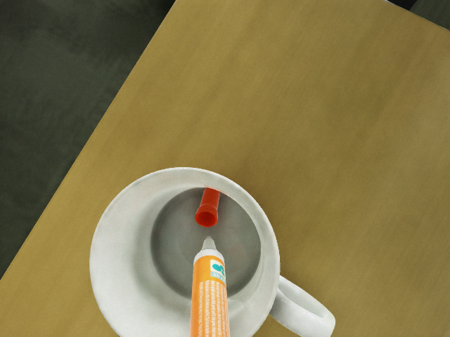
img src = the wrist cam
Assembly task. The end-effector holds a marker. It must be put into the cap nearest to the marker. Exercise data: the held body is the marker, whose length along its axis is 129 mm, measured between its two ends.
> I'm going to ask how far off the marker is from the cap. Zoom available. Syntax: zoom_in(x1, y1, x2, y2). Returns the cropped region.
zoom_in(150, 180, 250, 280)
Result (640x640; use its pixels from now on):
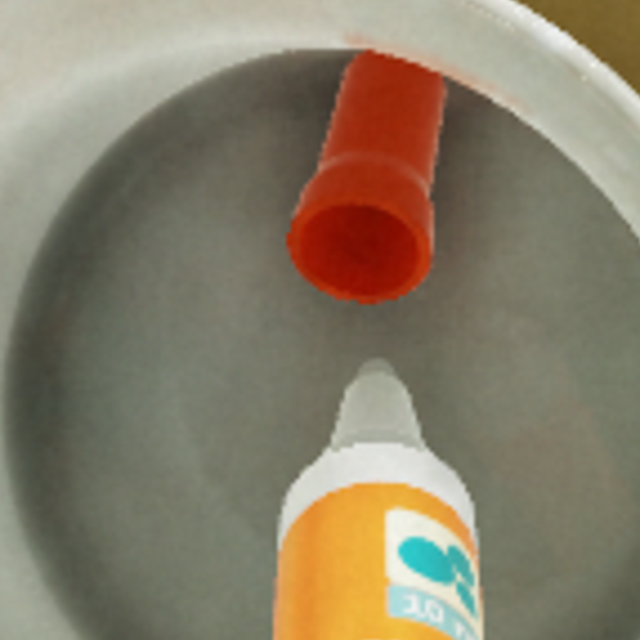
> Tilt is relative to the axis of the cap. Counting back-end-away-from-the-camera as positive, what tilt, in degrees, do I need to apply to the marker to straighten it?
17 degrees
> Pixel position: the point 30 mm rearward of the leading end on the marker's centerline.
(377, 563)
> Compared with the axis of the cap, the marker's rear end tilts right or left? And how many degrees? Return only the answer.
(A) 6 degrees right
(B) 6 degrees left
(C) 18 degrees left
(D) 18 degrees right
A
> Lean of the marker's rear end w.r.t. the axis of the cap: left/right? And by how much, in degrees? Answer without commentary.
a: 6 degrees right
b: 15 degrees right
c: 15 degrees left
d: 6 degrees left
a
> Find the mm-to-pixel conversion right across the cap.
9.6
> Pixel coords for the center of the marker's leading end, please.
(376, 371)
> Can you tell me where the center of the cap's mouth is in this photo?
(359, 249)
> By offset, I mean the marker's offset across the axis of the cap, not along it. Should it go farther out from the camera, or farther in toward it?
Farther out from the camera, 3 mm.
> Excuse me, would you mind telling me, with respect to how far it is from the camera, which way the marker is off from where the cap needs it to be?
Too near the camera
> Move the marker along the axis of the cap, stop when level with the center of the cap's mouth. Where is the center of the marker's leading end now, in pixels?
(402, 234)
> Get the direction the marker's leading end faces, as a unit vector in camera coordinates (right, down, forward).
[-0.05, -0.33, 0.94]
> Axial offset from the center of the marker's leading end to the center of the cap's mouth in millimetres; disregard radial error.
19 mm
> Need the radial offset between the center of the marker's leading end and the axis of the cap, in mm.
5 mm
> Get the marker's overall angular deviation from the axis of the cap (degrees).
18 degrees
